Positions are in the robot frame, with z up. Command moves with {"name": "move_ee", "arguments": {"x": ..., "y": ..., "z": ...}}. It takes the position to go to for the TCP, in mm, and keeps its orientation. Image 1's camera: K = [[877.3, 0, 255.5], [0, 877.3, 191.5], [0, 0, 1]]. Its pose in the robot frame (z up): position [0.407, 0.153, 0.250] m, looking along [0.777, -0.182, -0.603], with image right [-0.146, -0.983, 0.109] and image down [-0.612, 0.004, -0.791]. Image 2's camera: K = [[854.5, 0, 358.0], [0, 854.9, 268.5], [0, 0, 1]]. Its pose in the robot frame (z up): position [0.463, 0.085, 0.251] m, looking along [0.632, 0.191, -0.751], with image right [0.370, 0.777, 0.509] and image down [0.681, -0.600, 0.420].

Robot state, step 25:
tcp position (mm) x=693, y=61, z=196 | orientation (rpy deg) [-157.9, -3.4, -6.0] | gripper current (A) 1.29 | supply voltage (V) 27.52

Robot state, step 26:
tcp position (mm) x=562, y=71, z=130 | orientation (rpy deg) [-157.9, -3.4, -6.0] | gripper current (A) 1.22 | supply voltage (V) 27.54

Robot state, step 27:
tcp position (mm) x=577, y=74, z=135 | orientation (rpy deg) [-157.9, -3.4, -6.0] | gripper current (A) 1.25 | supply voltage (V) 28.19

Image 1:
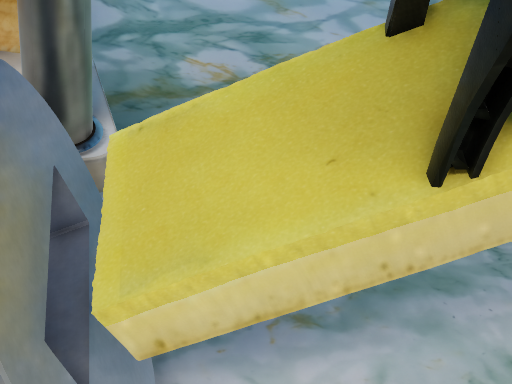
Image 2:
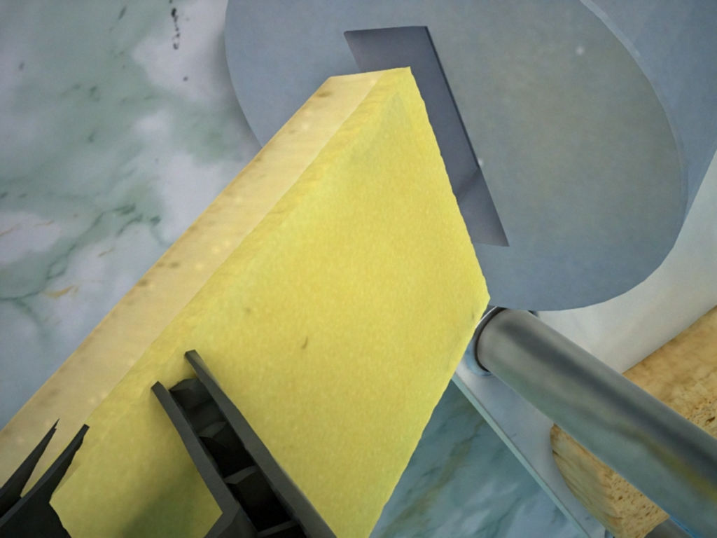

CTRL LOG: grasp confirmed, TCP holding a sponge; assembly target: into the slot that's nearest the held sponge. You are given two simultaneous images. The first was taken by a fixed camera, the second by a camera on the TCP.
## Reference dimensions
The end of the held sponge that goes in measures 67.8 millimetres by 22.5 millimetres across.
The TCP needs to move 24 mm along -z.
{"name": "move_ee", "arguments": {"x": 577, "y": 74, "z": 111}}
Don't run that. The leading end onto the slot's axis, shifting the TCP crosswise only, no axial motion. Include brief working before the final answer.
Now at x=577, y=74, z=135
Move by x=0, y=-2, z=-4
x: 577 + 0 = 577
y: 74 - 2 = 72
z: 135 - 4 = 131
Answer: {"name": "move_ee", "arguments": {"x": 577, "y": 72, "z": 131}}
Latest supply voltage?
28.19 V
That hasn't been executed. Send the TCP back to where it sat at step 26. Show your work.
Now at x=577, y=74, z=135
Move by x=-15, y=-3, z=-5
x: 577 - 15 = 562
y: 74 - 3 = 71
z: 135 - 5 = 130
Answer: {"name": "move_ee", "arguments": {"x": 562, "y": 71, "z": 130}}
